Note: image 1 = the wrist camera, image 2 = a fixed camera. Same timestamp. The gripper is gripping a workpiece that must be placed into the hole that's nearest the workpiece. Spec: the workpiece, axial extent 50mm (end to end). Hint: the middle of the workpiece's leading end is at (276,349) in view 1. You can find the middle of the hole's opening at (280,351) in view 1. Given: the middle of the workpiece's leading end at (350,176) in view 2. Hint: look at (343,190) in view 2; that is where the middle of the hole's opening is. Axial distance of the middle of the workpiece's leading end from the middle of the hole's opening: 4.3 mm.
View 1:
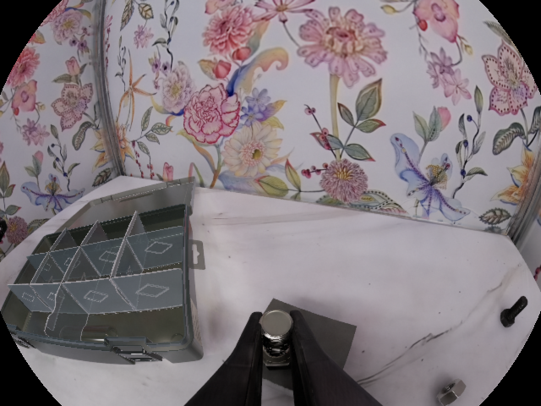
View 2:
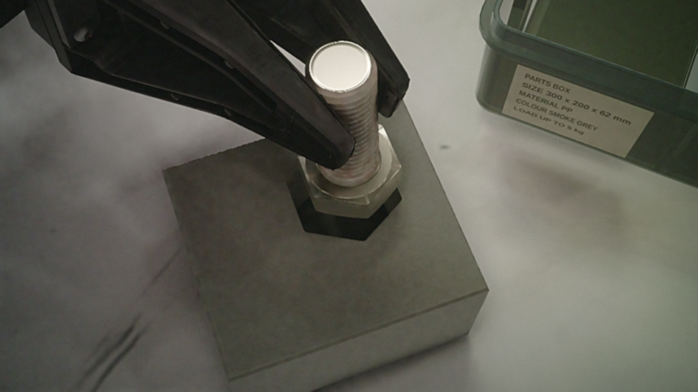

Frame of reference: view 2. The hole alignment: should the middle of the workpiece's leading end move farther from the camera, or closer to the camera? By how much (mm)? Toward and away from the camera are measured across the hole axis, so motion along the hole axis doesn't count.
2 mm closer
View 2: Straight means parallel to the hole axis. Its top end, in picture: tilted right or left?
left
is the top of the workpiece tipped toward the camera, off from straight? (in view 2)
no
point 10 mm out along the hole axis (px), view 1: (280,347)
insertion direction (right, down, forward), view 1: [0.04, 0.86, 0.50]
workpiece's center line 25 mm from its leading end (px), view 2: (345,127)
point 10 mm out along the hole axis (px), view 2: (344,173)
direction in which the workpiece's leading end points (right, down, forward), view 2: [0.04, 0.44, 0.89]
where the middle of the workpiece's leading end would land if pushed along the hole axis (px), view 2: (349,184)
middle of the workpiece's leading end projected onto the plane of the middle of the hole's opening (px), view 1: (276,351)
